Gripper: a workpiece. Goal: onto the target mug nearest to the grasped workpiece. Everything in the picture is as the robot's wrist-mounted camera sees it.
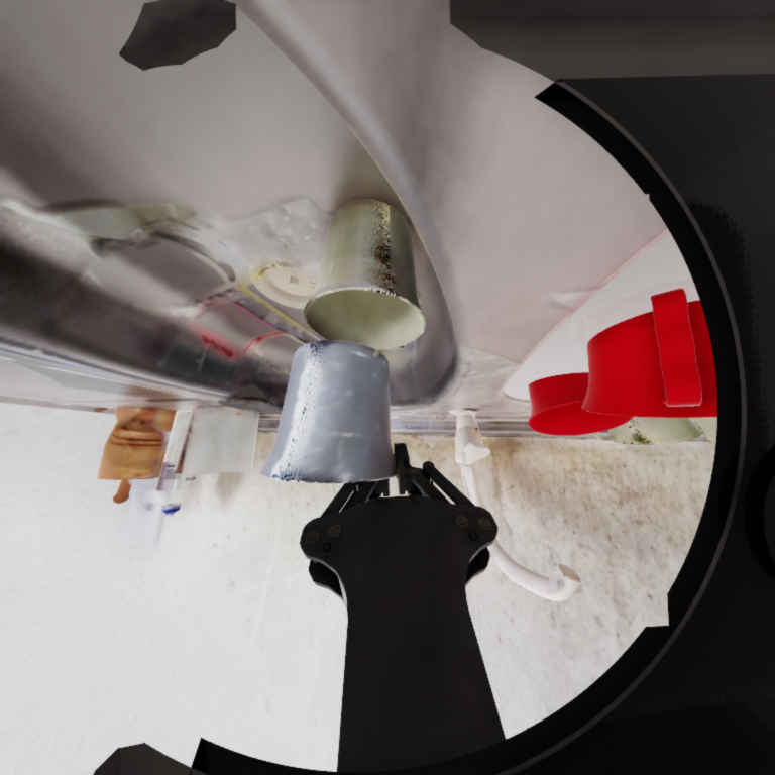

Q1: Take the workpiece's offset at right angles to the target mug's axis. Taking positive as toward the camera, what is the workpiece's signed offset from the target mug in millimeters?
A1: -11 mm
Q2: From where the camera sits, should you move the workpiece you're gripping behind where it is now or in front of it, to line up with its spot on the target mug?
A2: In front
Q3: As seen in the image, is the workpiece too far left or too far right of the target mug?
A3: Too far left
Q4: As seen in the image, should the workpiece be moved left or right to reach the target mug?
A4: Right
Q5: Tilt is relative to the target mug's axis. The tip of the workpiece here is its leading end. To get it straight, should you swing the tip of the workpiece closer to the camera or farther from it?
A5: farther
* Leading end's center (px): (343, 354)
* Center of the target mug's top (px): (366, 326)
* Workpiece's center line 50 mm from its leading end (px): (338, 420)
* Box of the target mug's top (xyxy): [303, 288, 425, 350]
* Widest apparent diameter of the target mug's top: 123 px
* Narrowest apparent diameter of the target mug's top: 61 px
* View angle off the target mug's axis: 61 deg
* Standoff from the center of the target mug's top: 20 mm
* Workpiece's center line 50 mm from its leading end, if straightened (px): (338, 420)
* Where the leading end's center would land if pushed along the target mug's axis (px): (345, 331)
